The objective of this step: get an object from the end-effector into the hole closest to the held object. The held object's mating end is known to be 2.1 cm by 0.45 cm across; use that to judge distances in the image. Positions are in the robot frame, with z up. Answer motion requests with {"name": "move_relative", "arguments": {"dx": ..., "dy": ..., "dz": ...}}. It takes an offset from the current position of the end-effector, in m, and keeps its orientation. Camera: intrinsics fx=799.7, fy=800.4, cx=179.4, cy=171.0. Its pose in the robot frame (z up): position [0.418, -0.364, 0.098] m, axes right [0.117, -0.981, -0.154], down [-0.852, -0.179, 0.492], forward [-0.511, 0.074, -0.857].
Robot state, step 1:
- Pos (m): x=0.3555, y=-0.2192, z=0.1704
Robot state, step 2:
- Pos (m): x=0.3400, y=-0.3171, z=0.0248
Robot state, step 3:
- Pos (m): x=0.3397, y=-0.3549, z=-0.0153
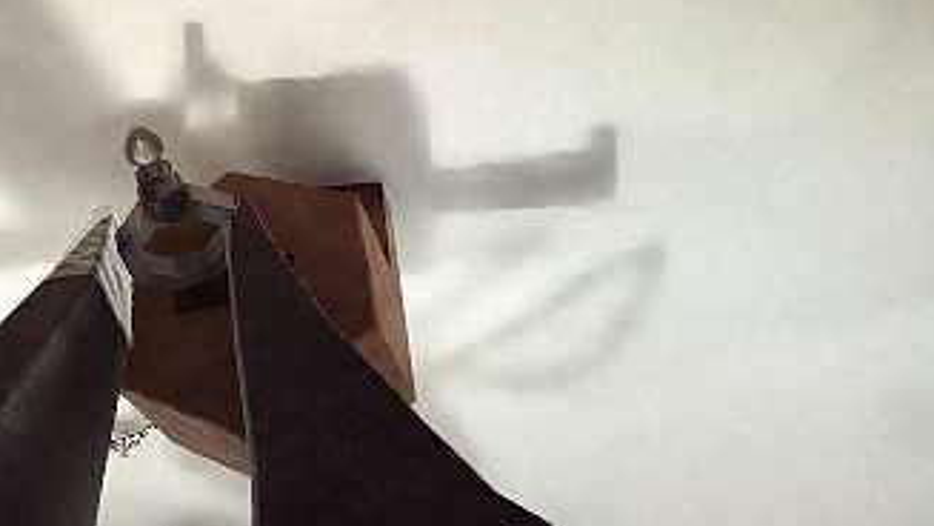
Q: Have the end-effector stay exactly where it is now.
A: {"name": "move_relative", "arguments": {"dx": 0.0000, "dy": 0.0000, "dz": 0.0000}}

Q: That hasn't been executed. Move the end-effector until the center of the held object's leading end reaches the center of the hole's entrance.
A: {"name": "move_relative", "arguments": {"dx": -0.0035, "dy": -0.0069, "dz": -0.0035}}

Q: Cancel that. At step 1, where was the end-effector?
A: x=0.3555, y=-0.2192, z=0.1704
